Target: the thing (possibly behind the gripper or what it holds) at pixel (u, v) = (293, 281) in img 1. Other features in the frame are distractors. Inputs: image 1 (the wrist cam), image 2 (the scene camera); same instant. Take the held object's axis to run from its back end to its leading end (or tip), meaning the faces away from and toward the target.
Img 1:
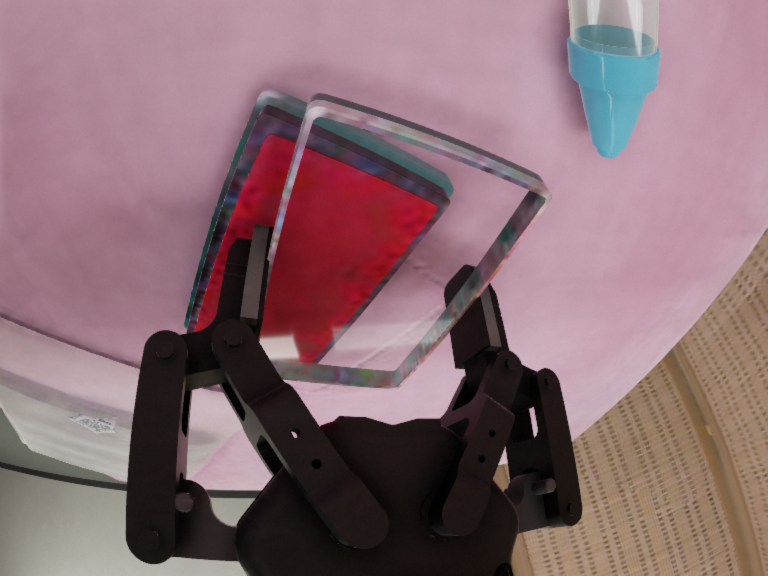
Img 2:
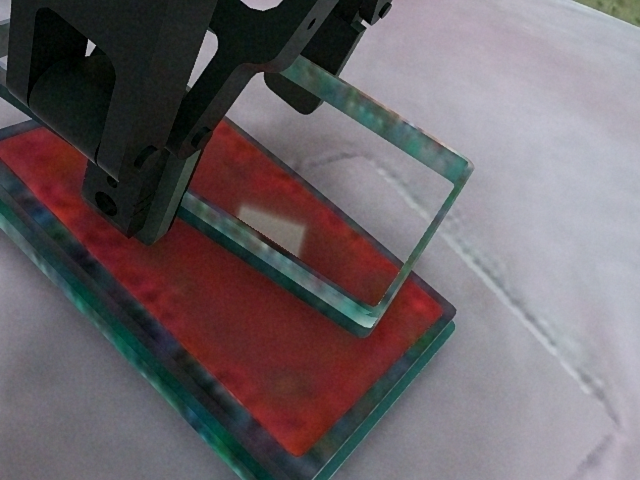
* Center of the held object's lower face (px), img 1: [370, 282]
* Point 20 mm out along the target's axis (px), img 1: [291, 322]
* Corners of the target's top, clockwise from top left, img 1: [258, 112], [459, 199], [316, 370], [183, 340]
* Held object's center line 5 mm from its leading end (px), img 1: [371, 292]
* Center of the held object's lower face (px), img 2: [236, 131]
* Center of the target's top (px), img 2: [222, 226]
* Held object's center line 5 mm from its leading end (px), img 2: [240, 118]
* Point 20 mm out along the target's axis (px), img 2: [236, 173]
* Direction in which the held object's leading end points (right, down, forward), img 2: [-0.30, 0.63, 0.72]
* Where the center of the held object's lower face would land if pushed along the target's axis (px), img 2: [231, 153]
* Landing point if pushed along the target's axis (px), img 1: [367, 265]
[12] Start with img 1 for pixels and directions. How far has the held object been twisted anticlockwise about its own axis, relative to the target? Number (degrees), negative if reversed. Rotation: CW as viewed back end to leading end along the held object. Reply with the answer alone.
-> 10
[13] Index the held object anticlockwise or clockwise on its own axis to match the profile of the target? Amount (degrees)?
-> Clockwise, 10°
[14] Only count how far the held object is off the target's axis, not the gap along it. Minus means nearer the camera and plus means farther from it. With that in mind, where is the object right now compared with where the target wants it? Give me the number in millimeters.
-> -7.5 mm
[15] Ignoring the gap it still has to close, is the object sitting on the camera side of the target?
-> Yes
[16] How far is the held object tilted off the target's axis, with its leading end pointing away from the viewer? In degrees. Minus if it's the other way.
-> 0
